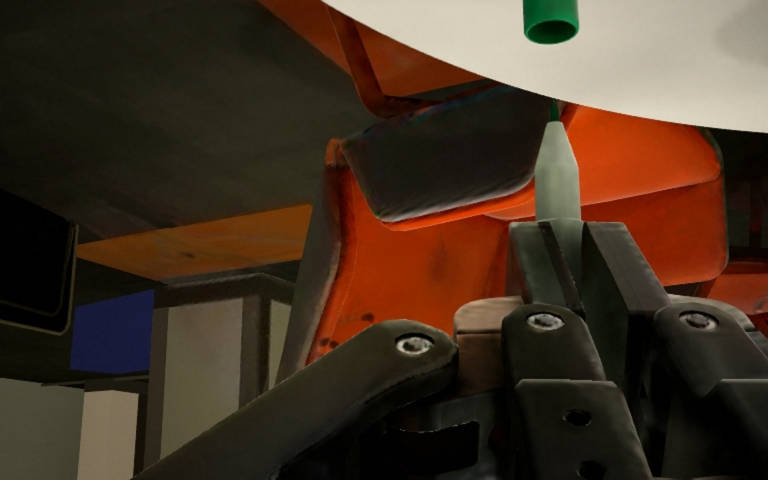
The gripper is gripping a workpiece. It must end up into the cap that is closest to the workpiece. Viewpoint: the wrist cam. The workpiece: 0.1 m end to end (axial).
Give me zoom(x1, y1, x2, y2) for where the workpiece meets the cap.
zoom(410, 0, 680, 270)
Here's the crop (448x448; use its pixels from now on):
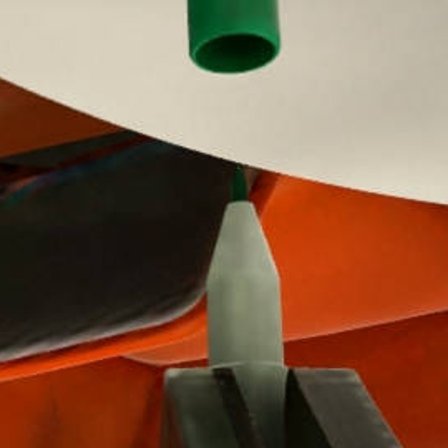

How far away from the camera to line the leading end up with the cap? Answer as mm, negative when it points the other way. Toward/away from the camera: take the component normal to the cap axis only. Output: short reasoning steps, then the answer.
Leading end at (238, 163), cap at (235, 53)
Gap along the axis ≈ 13.3 mm
Pushed straight in, it lands at (233, 61)
Its miss has a component of 7.7 px away from the camera
Scale that way ≈ 4.0 px/mm
Offset = 7.7 / 4.0 = 1.9 mm
Answer: -1.9

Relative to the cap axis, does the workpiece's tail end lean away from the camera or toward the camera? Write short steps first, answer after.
Leading end at (238, 163)
20 mm back along its center line: (244, 330)
If it were straight, that would be at (245, 325)
The difference has a component of 5.2 px away from the camera
At about 2.71 px/mm, that's 5.2 / 2.71 = 1.9 mm
Its tail end leans asin(1.9 / 20) = 5° that way, so its leading end points toward the camera
Answer: Away

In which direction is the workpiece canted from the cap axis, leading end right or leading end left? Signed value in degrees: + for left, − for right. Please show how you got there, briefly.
Leading end at (238, 163)
20 mm back along its center line: (244, 330)
If it were straight, that would be at (245, 325)
The difference has a component of 1.5 px left
At about 8.9 px/mm, that's 1.5 / 8.9 = 0.2 mm
Its tail end leans asin(0.2 / 20) = 1° that way, so its leading end points right
Answer: -1
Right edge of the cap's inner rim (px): (275, 50)
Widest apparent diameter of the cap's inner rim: 80 px
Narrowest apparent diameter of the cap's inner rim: 38 px
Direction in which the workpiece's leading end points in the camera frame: [0.00, -0.98, 0.18]
